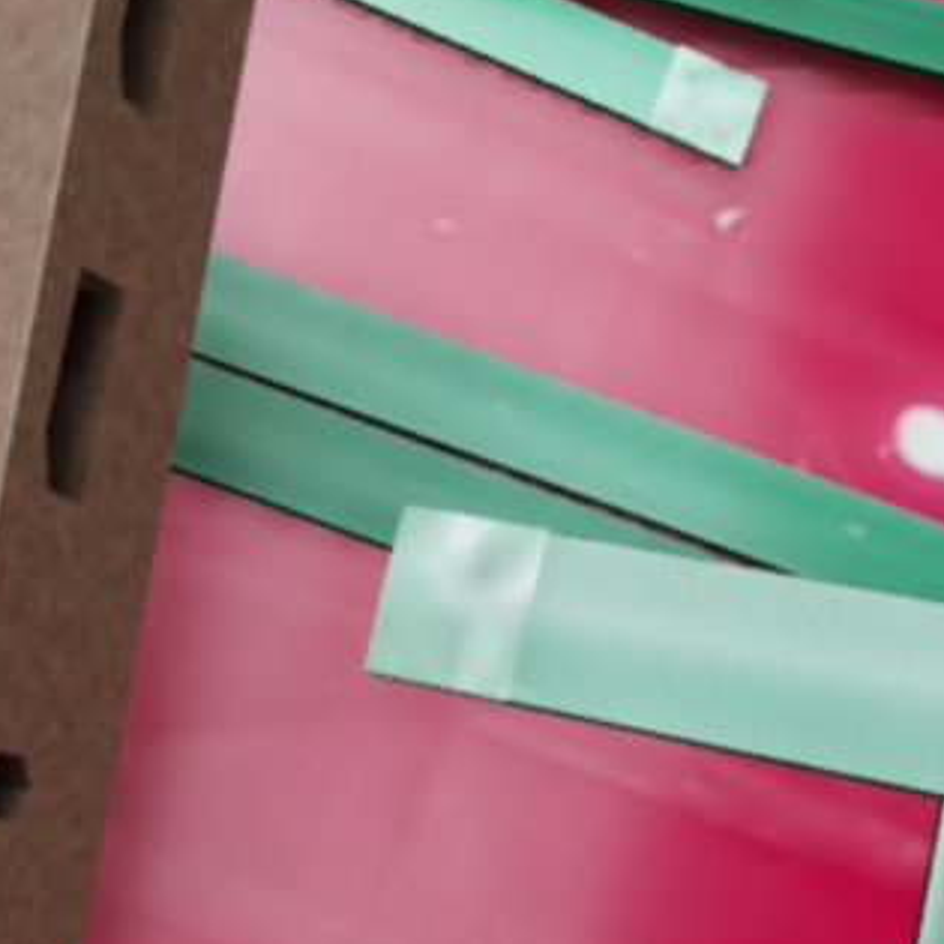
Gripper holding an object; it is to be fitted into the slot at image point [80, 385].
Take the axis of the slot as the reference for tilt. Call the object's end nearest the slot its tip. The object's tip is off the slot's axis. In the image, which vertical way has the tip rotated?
Up

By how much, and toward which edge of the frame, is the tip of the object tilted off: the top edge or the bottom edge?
7° toward the top edge

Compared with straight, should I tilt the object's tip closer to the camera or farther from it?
Farther from the camera.

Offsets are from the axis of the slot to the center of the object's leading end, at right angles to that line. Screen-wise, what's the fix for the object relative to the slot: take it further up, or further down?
Take it further up on the screen.

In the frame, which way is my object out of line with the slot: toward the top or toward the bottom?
bottom

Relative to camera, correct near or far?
Near

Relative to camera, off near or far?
Far

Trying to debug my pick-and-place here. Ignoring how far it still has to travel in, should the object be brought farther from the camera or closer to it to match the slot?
Closer
